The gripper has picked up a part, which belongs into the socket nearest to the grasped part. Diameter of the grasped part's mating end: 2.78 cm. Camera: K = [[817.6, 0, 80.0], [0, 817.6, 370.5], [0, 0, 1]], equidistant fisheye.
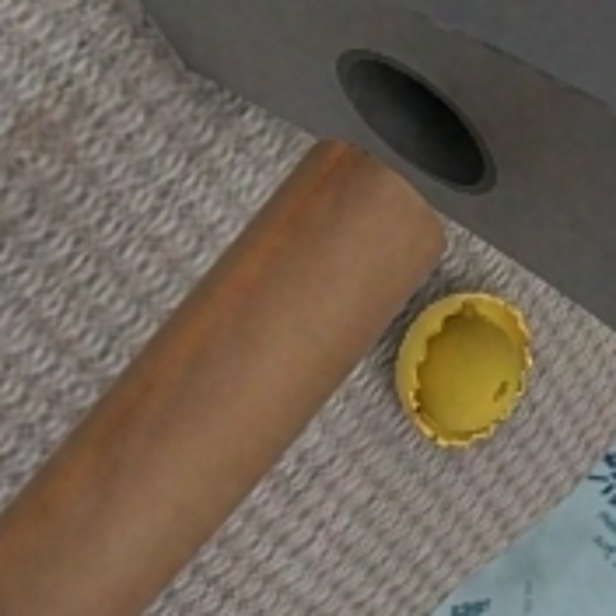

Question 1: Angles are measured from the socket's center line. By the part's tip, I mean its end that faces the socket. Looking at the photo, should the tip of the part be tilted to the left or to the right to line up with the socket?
To the right.

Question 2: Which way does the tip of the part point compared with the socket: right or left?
Left

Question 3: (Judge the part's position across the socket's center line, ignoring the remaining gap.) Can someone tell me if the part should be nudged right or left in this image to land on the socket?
It should be nudged left.

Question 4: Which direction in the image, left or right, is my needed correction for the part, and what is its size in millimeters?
Left, 3.5 mm

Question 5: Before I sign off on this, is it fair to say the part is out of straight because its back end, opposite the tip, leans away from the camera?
No
